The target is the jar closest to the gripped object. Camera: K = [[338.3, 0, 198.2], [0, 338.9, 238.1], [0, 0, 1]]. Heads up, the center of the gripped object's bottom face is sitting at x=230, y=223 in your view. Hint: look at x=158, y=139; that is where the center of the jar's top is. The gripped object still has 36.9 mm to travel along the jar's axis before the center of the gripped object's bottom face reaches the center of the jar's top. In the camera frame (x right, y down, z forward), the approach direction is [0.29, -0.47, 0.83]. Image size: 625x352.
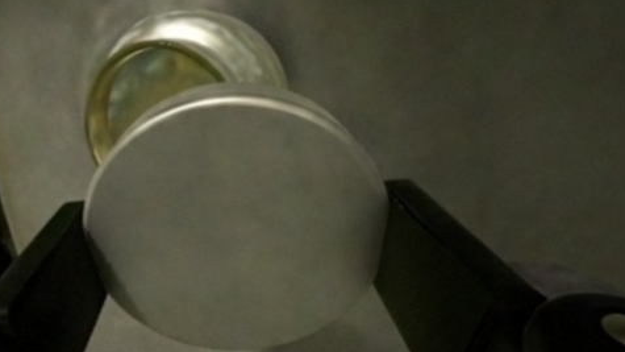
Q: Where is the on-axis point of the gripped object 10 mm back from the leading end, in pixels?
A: x=230, y=248
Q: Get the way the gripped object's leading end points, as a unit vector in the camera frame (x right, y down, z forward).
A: [0.08, -0.56, 0.82]
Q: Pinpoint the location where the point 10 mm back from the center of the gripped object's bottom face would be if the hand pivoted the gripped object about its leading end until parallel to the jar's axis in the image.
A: x=220, y=243
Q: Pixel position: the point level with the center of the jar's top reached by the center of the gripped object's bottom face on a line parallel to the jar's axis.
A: x=254, y=175
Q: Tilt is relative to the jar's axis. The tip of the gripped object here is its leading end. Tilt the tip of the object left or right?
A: Right
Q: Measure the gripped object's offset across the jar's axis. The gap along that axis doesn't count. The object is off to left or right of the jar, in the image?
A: Right
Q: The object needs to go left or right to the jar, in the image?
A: Left
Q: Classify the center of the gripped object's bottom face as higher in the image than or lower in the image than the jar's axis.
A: lower
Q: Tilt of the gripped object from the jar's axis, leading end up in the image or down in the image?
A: up
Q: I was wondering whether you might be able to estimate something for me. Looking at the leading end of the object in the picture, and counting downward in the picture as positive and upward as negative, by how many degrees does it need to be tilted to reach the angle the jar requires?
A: +5°
